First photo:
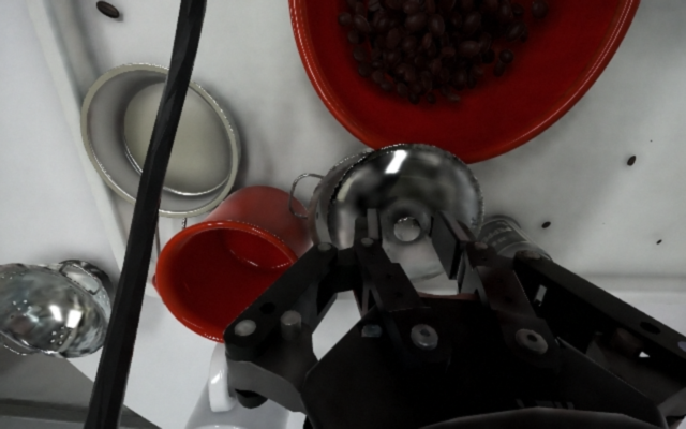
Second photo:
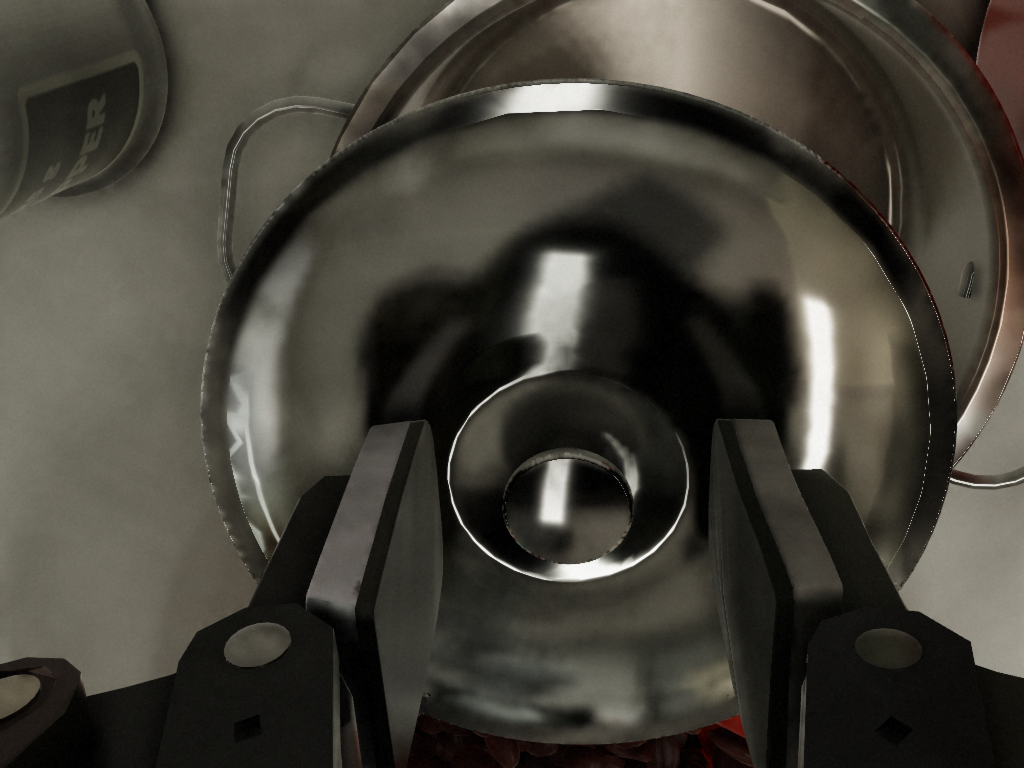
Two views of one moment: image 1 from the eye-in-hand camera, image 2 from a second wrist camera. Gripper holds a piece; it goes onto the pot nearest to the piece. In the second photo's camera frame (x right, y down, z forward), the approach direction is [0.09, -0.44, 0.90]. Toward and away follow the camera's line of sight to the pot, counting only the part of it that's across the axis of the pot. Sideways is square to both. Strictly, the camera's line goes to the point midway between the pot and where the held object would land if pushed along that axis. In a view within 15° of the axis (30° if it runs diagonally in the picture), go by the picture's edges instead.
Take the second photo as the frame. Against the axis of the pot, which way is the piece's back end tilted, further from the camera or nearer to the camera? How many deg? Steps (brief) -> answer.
If it were straight, the piece would be seen about 30° from end-on
It's seen about 30° from end-on
Its back end leans 30 - 30 = 0°
Final answer: 0 degrees

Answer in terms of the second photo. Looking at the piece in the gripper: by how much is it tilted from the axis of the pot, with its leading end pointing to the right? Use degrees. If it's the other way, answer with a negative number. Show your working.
Leading end at x=569, y=460
10 mm back along its center line: x=568, y=503
If it were straight, that would be at x=565, y=503
The difference has a component of 2.2 px to the right
At about 8.57 px/mm, that's 2.2 / 8.57 = 0.3 mm
Its back end leans asin(0.3 / 10) = 2° that way, so its leading end points to the left
Final answer: -2

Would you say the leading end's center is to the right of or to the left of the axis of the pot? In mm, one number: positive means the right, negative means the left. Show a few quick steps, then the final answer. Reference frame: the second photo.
Leading end at x=569, y=460, pot at x=659, y=311
Gap along the axis ≈ 21.8 mm
Pushed straight on, it lands at x=575, y=384
Its miss has a component of 83.7 px to the left
Scale that way ≈ 7.1 px/mm
Offset = 83.7 / 7.1 = 11.8 mm
Final answer: -11.8

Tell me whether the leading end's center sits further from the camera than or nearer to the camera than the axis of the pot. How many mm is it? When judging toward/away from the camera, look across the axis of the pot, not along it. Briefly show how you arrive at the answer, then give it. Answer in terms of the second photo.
The second photo: leading end at x=569, y=460, pot at x=659, y=311
The first photo: leading end at x=404, y=220, pot at x=379, y=221
Let g be the gap along the axis, d the offset away from the second photo's camera, and s the offset to the right in the second photo
s ≈ -11.8 mm
In the second photo it looks 17.3 mm out along the axis: 0.37 g + 0.92 d + 0.1 s = 17.3
In the first photo it looks 3.1 mm out along the axis: 0.44 g - 0.86 d - 0.26 s = 3.1
Solving: g = 22.0 mm, d = 11.2 mm
Final answer: Further, 11.2 mm
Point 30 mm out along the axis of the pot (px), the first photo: x=384, y=243
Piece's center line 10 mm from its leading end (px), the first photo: x=406, y=228
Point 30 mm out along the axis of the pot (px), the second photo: x=669, y=411
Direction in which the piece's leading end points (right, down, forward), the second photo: [0.07, -0.43, 0.90]
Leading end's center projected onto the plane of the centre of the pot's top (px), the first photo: x=398, y=207
